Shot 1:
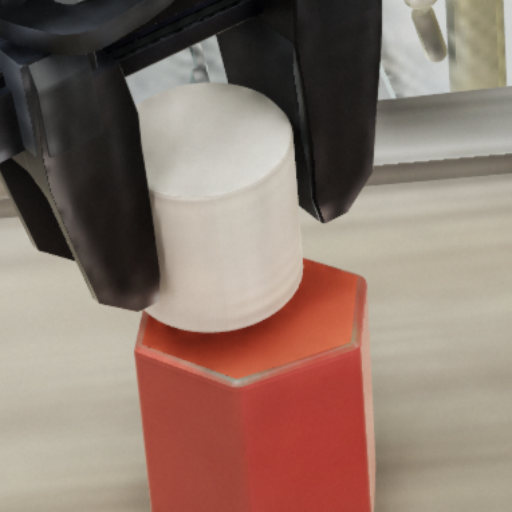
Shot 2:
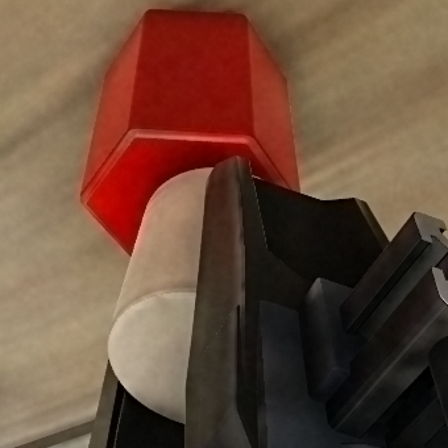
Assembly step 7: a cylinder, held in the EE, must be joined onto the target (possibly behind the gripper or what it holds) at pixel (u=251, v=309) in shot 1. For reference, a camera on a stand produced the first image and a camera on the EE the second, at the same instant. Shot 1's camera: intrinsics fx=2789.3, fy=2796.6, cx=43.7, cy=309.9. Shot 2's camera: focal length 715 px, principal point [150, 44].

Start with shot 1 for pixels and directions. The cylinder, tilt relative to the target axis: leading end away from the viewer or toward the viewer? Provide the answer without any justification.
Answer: Away
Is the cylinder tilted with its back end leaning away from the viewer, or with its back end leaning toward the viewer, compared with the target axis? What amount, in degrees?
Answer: 11° toward
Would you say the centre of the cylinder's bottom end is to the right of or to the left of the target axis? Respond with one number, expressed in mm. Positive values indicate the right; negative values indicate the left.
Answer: -5
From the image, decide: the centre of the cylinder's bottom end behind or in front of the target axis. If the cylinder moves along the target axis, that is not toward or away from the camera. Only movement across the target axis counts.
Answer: Behind
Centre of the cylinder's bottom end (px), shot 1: [216, 274]
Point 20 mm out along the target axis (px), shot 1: [242, 205]
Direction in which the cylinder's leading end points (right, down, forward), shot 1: [0.12, 0.73, 0.67]
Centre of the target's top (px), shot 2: [189, 208]
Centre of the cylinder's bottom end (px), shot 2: [222, 230]
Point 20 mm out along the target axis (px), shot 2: [185, 301]
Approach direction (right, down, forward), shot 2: [0.08, -0.58, 0.81]
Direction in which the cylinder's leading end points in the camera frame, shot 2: [0.19, -0.45, 0.87]
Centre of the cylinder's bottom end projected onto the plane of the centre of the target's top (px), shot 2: [222, 207]
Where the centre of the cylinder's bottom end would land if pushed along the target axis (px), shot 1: [218, 302]
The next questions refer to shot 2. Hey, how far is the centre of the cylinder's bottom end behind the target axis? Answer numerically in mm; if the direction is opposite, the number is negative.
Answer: -1
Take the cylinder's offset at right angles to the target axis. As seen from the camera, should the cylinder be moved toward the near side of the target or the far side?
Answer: far
